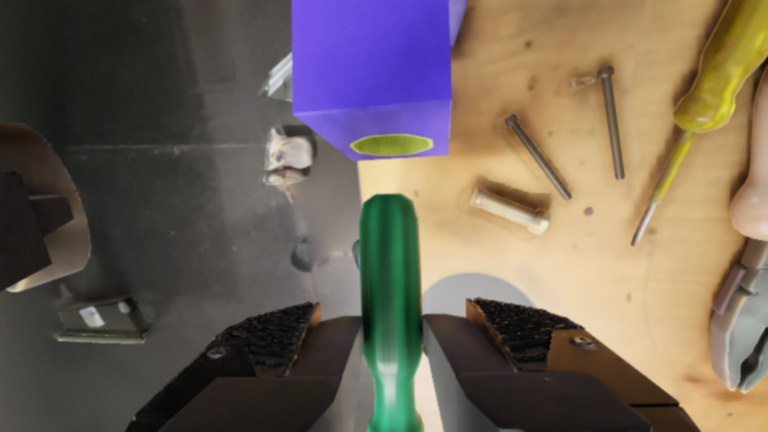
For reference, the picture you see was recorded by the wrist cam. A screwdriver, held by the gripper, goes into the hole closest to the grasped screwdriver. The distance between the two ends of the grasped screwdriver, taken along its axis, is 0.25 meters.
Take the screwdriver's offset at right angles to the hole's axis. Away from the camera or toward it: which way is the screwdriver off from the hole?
away
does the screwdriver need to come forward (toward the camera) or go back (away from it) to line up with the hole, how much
forward, 7.4 mm
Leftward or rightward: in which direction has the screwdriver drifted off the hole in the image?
Leftward
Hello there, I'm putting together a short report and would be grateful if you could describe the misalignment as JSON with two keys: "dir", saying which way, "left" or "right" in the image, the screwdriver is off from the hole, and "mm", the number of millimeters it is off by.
{"dir": "left", "mm": 1.8}
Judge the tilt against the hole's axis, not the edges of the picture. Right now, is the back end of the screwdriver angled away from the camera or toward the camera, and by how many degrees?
Away from the camera, 8 degrees
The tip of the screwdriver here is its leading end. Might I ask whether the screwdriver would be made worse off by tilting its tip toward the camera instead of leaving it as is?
Yes
